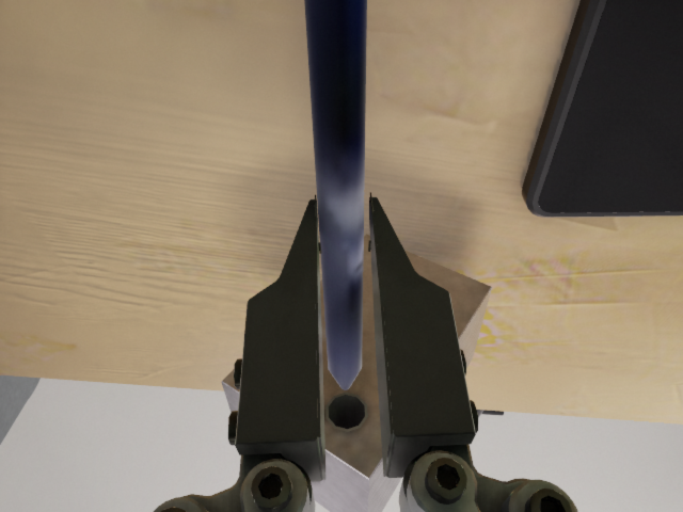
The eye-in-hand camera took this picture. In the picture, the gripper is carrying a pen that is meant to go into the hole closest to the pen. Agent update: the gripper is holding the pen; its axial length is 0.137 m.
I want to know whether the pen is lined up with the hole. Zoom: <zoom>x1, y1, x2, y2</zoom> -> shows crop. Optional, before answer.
<zoom>270, 280, 440, 450</zoom>
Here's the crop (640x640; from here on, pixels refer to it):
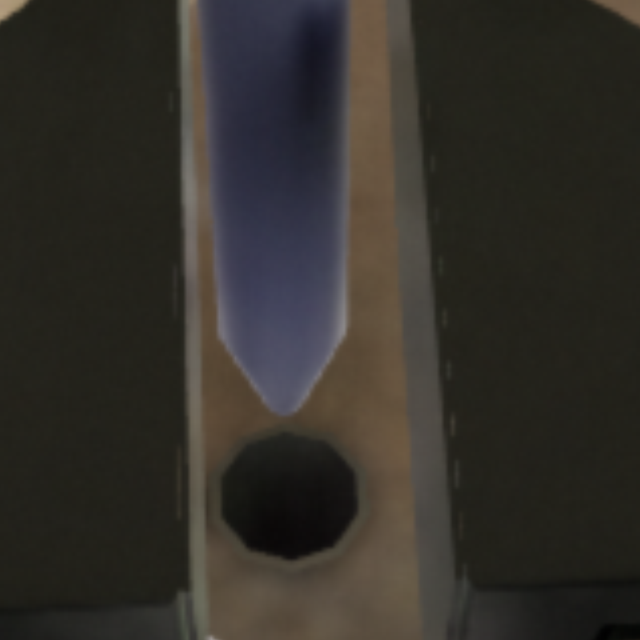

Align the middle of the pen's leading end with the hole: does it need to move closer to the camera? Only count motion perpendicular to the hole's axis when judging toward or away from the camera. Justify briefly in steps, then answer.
Leading end at (284, 399), hole at (289, 494)
Gap along the axis ≈ 6.7 mm
Pushed straight in, it lands at (284, 440)
Its miss has a component of 54.3 px farther from the camera
Scale that way ≈ 9.92 px/mm
Offset = 54.3 / 9.92 = 5.5 mm
Answer: Yes

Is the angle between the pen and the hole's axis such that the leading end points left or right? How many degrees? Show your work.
Leading end at (284, 399)
30 mm back along its center line: (278, 185)
If it were straight, that would be at (280, 187)
The difference has a component of 1.0 px left
At about 12.85 px/mm, that's 1.0 / 12.85 = 0.1 mm
Its back end leans asin(0.1 / 30) = 0° that way
Answer: 0°
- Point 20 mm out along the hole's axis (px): (286, 368)
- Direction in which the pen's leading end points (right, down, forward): [0.02, 0.73, 0.68]
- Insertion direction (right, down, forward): [0.02, 0.73, 0.68]
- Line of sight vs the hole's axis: 30°
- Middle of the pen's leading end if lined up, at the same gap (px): (288, 454)
